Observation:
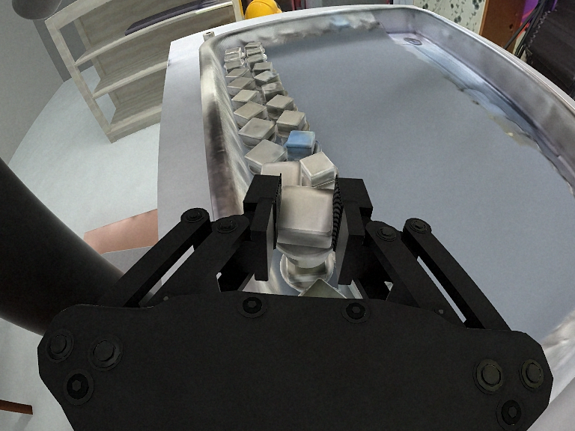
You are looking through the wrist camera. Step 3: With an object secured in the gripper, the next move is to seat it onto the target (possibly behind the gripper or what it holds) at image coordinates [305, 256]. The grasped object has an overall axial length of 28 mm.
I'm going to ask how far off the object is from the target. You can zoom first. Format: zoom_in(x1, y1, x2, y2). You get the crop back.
zoom_in(250, 180, 360, 290)
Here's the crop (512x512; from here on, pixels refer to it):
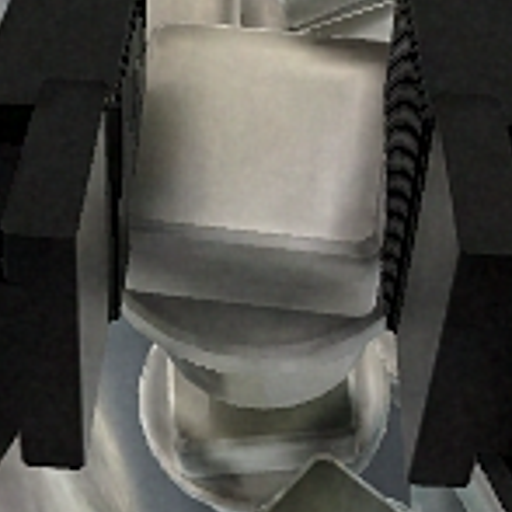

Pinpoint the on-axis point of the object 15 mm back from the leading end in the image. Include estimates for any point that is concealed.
(263, 225)

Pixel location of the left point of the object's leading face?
(157, 322)

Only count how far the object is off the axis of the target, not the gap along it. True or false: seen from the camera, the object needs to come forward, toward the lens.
False

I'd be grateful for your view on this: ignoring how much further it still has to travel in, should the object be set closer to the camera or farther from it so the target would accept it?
farther

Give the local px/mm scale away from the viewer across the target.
9.0

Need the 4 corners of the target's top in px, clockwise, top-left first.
(165, 281), (341, 265), (361, 429), (171, 445)

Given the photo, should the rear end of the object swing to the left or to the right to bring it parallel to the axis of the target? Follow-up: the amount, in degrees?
2 degrees left

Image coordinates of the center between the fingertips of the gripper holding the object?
(265, 48)

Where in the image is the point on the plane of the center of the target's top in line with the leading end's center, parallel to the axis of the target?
(270, 373)

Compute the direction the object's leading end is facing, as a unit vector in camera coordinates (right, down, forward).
[0.07, 0.57, 0.82]

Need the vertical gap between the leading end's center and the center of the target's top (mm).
12.4

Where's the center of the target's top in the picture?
(260, 353)

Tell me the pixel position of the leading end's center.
(265, 314)
